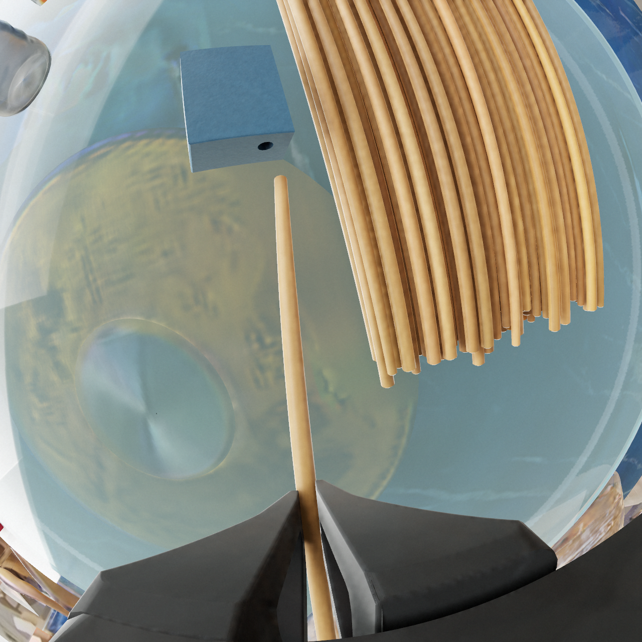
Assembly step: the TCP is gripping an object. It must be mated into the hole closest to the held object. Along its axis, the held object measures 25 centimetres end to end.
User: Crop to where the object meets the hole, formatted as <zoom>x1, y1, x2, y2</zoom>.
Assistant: <zoom>200, 110, 340, 250</zoom>
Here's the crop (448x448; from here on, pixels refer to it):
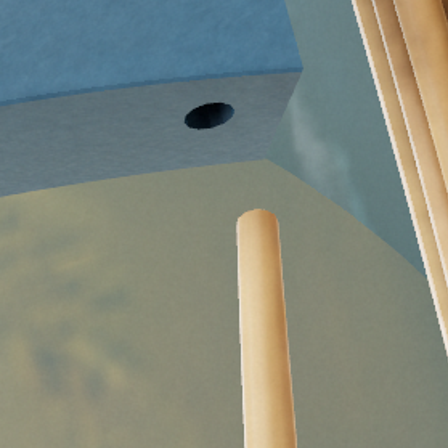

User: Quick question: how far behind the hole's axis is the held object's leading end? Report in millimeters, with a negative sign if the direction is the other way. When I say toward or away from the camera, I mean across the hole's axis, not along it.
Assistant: 3

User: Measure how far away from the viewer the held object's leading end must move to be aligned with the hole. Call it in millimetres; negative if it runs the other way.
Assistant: -3

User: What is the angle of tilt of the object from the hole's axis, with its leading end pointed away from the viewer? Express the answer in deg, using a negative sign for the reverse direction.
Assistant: 17

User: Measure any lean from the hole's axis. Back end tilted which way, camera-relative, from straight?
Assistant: Toward the camera.

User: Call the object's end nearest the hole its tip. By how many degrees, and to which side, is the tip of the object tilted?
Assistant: 8° to the right
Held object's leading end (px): [257, 218]
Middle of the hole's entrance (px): [209, 116]
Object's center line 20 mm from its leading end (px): [264, 345]
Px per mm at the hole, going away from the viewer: 3.8
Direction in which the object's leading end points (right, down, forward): [-0.10, -0.96, 0.26]
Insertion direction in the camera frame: [-0.24, -0.97, -0.04]
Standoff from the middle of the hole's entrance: 15 mm
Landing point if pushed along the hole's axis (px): [233, 122]
